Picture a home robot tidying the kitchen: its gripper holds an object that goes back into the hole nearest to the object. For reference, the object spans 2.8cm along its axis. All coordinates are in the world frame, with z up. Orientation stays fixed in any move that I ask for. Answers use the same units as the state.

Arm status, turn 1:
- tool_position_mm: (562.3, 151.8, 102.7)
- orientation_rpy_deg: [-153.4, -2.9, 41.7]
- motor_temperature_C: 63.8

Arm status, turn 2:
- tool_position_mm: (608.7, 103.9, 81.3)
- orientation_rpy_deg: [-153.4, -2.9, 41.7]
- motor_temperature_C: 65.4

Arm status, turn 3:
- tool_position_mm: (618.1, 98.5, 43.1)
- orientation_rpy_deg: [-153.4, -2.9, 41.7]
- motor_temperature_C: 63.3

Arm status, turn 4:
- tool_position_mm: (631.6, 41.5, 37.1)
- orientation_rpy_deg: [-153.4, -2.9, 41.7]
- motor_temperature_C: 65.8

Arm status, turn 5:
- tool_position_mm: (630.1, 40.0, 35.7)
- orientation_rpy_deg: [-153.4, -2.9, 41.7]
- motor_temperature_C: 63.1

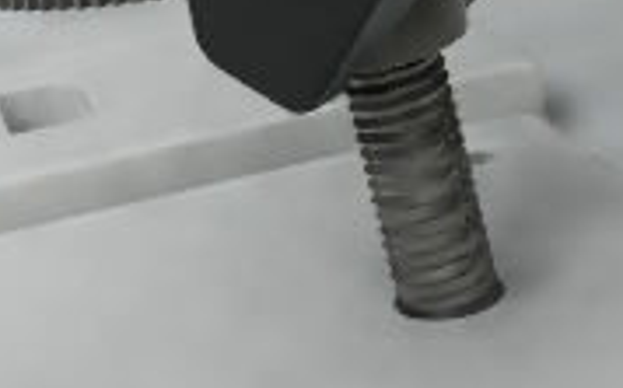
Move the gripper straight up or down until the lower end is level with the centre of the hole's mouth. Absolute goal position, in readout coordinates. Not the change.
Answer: (630.1, 40.0, 34.2)
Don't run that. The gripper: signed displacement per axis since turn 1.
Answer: (67.8, -111.8, -67.0)
